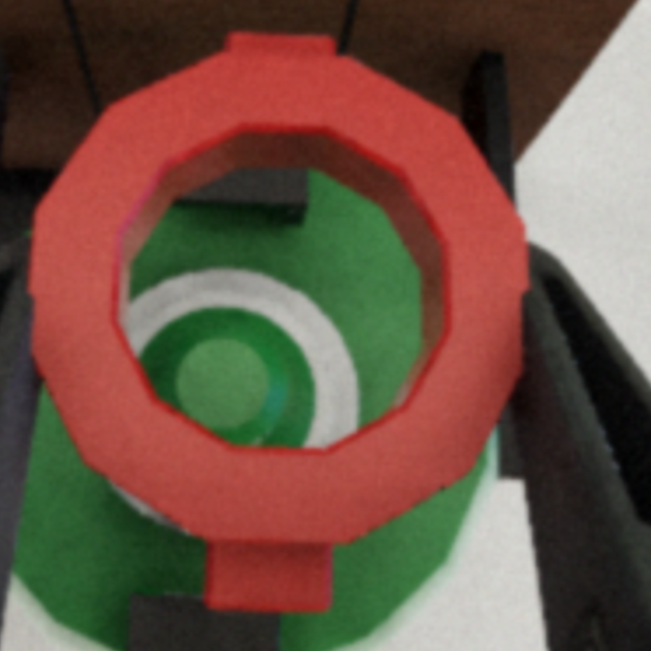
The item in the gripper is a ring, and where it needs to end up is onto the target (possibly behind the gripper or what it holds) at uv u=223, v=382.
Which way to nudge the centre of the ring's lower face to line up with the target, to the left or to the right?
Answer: Left
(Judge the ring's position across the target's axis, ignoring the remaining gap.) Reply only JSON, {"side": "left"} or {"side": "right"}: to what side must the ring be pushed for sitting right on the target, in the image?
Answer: {"side": "left"}
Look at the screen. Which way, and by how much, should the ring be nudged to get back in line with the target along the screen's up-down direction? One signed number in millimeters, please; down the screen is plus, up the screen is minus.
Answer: +7.4 mm
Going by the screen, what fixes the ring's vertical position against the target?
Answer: Bring it lower
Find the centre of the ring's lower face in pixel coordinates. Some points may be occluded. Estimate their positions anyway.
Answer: (276, 307)
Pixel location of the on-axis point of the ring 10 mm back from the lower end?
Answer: (281, 289)
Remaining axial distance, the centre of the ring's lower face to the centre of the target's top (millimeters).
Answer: Can't tell exactly from nearly end-on: probably 7 to 22 mm. A side view would settle it.
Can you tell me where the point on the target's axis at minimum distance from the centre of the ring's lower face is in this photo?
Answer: (223, 362)
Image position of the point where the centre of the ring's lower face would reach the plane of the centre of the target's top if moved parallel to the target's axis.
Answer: (269, 334)
